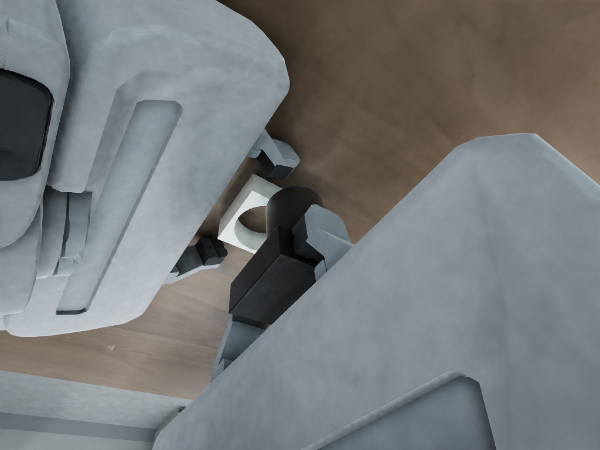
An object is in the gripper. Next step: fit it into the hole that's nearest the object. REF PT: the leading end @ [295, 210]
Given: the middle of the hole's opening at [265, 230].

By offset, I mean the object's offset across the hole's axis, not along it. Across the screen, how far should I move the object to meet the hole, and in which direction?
20 mm to the left
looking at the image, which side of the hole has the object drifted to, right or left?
right
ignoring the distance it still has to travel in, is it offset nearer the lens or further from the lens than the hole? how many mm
nearer the lens, 24 mm
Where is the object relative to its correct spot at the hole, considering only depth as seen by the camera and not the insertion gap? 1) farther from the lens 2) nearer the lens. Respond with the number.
2
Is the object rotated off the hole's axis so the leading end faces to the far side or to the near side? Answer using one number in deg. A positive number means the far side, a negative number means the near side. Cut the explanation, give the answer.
0
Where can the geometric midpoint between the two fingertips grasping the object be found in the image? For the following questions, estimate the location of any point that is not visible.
[280, 258]
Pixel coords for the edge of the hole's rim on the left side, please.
[234, 231]
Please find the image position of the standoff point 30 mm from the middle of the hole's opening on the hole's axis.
[265, 263]
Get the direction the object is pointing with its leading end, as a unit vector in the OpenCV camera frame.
[-0.10, -0.66, 0.74]
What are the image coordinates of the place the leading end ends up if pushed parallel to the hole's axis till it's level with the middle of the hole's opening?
[294, 200]
